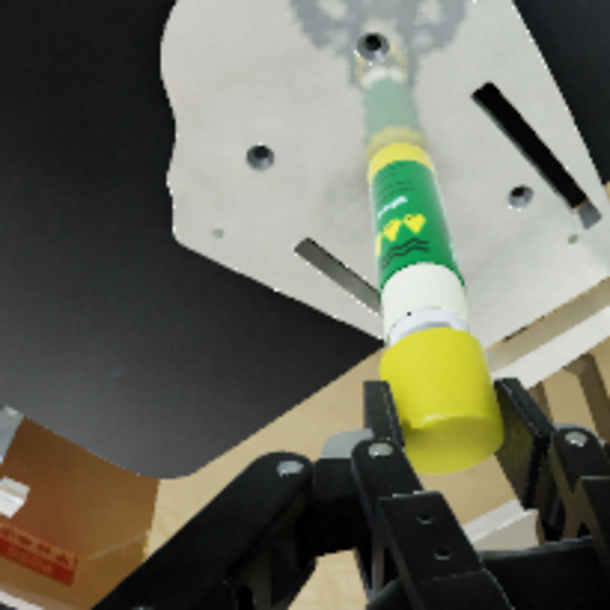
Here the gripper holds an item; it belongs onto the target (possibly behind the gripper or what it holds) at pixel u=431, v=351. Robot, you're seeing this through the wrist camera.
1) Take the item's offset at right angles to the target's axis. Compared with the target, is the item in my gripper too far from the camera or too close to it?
It's too close to the camera.

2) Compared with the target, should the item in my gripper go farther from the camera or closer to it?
It should go farther from the camera.

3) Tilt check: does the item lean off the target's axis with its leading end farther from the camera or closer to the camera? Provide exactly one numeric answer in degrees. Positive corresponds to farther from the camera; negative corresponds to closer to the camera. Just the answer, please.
-4

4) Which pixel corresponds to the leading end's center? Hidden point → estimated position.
(432, 363)

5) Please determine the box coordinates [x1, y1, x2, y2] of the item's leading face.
[379, 326, 483, 394]

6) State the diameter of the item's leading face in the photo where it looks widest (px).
106 px

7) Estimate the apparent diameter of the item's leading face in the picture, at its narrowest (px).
65 px

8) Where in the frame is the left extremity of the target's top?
(390, 357)

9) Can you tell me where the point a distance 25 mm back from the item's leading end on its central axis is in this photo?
(446, 435)

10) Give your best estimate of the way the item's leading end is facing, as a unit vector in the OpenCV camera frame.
[-0.04, -0.68, 0.73]

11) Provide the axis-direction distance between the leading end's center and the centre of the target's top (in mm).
7.1 mm

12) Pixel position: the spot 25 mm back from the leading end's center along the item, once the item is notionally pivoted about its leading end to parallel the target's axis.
(441, 432)
